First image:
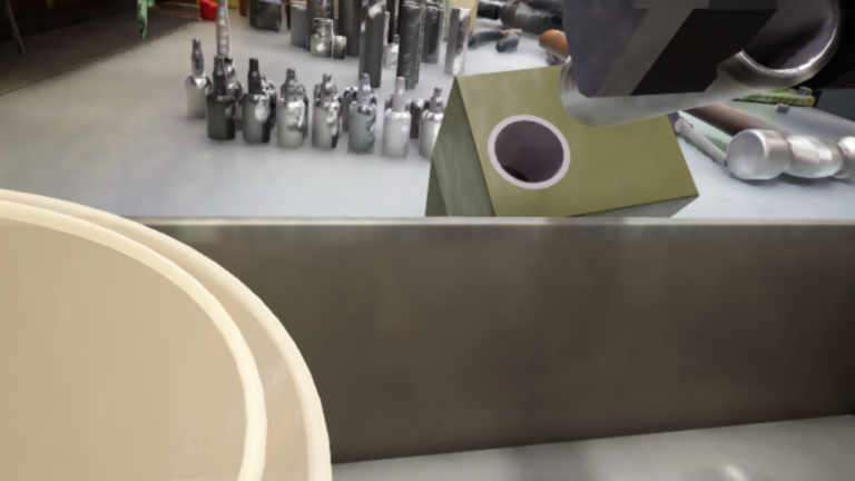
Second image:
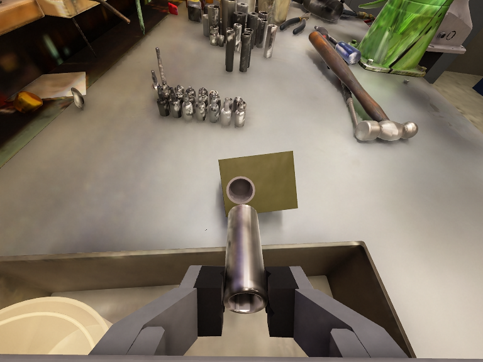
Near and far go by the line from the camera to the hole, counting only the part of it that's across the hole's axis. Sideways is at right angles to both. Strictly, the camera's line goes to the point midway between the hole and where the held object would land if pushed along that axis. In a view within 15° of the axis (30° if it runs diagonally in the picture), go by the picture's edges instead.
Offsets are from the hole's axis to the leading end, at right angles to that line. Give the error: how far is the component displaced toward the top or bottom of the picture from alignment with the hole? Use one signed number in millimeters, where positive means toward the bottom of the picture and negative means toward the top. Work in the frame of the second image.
+7.9 mm
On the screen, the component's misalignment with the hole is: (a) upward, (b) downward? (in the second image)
(b) downward
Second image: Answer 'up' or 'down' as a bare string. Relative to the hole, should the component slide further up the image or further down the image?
up
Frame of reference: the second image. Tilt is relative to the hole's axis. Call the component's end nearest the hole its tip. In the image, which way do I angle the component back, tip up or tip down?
Tip down
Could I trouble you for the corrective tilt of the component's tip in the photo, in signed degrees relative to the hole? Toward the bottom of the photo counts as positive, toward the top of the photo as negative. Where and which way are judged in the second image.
+25°
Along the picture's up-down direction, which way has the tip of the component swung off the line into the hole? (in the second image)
Upward
